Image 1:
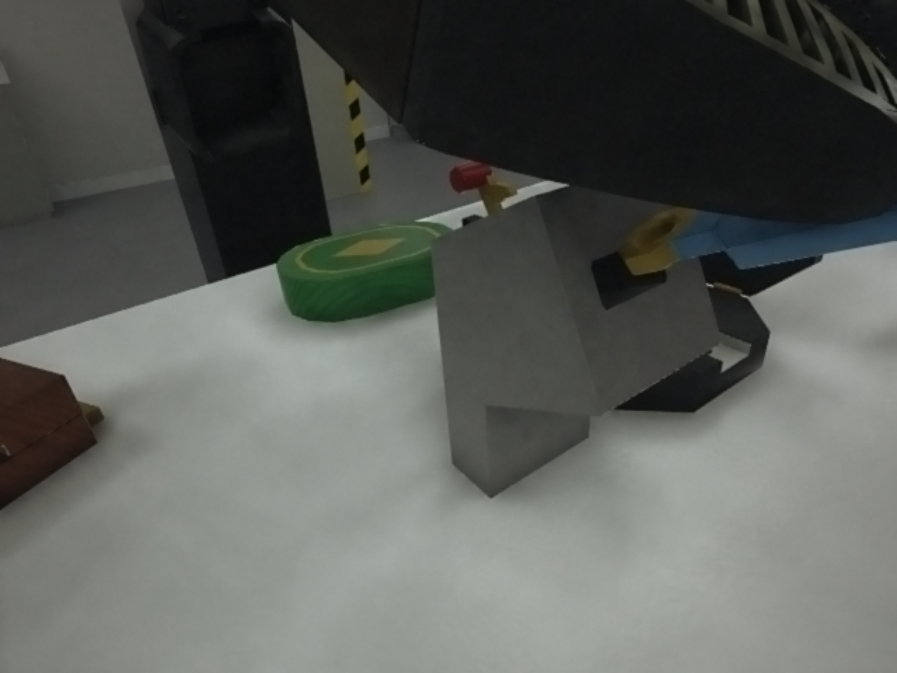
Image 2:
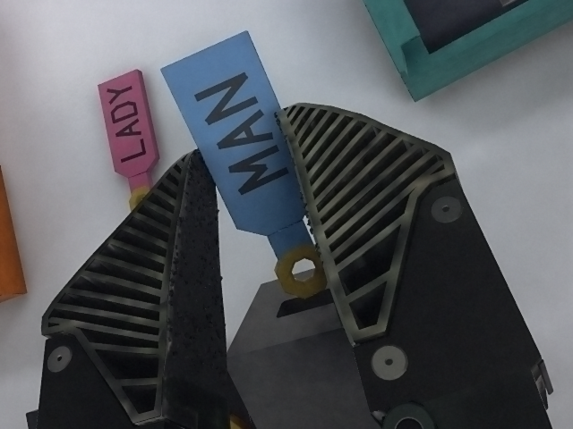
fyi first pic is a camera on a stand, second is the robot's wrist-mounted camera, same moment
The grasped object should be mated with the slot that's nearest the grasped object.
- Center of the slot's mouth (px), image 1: (630, 272)
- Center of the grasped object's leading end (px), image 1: (629, 248)
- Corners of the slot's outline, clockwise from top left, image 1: (589, 262), (655, 235), (668, 280), (604, 311)
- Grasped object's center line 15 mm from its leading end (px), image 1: (702, 228)
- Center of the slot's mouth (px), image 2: (310, 301)
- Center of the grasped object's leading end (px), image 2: (313, 292)
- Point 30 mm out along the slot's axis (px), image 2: (267, 204)
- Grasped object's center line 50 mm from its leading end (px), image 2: (234, 117)
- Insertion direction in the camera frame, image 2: [0.38, 0.89, 0.26]
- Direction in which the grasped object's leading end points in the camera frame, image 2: [0.39, 0.88, 0.28]
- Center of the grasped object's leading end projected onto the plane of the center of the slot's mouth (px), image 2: (320, 306)
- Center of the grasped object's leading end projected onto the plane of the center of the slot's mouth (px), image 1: (611, 252)
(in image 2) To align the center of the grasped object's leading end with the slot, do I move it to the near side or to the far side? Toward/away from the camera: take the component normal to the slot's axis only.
Far side
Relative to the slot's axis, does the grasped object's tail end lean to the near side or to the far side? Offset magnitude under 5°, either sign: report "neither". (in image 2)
neither
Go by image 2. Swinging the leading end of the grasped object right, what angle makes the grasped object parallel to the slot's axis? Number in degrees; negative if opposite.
-1
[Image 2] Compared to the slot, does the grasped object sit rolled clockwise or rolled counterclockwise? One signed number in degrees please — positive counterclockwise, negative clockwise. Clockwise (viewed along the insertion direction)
23
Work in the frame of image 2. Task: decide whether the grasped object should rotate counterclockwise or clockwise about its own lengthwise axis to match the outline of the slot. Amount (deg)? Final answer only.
Clockwise, 23°
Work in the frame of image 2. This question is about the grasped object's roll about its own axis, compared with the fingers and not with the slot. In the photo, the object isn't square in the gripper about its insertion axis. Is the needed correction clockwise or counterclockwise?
Clockwise
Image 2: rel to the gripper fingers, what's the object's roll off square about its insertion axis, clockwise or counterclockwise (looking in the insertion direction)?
counterclockwise
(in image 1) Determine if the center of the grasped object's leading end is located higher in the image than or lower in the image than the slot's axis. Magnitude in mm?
Higher, 4 mm
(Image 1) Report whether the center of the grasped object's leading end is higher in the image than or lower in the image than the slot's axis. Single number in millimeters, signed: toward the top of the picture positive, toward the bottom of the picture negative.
4
